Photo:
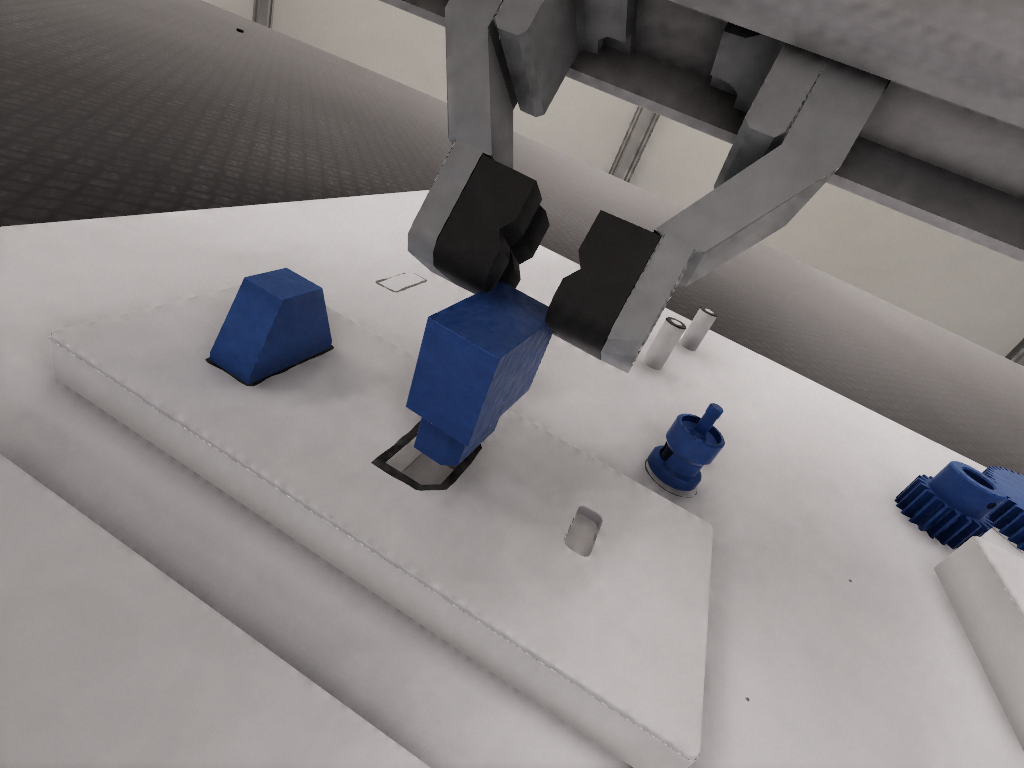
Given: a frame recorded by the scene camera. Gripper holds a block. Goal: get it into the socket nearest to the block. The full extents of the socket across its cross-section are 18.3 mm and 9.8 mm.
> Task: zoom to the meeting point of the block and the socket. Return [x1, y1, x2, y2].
[320, 260, 630, 570]
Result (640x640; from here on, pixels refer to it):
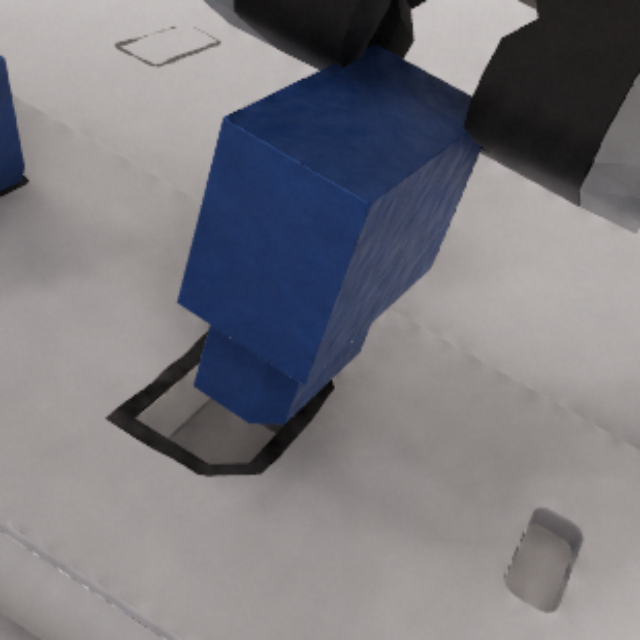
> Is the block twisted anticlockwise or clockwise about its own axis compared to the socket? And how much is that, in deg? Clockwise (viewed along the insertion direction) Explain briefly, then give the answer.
Across its leading end, its midline runs from (251, 339) to (324, 386)
Matched to the socket, that would run from (249, 340) to (325, 385)
So it's rolled about 4° clockwise
Final answer: 4 degrees clockwise
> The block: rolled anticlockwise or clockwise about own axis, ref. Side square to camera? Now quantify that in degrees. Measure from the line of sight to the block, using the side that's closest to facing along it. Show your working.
Across its leading end, its midline runs from (251, 339) to (324, 386)
Square to the camera, that would run from (244, 348) to (330, 377)
So it's rolled about 21° clockwise
Final answer: 21 degrees clockwise
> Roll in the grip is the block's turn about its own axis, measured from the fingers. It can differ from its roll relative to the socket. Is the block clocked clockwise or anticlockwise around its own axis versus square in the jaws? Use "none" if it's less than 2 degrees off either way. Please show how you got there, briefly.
Across its leading end, its midline runs from (251, 339) to (324, 386)
Square in the fingers, that would run from (249, 340) to (325, 385)
So it's rolled about 3° clockwise
Final answer: Clockwise
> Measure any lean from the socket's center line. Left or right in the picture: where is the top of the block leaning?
Left
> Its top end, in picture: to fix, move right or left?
right
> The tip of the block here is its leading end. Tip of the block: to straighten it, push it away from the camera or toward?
Toward
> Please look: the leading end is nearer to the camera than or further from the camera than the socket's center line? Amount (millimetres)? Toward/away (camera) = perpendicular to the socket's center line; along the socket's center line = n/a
0.2 mm nearer
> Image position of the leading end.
(287, 362)
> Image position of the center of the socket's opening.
(241, 392)
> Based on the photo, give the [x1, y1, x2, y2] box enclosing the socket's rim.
[137, 321, 320, 463]
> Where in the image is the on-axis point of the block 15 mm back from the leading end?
(335, 221)
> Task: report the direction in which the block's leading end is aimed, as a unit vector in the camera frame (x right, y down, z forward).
[-0.30, 0.77, 0.56]
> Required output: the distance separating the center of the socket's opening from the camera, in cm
9.2 cm
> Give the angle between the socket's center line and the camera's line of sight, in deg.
50
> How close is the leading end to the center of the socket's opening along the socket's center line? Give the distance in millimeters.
4.9 mm
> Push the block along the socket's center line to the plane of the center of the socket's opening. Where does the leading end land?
(270, 404)
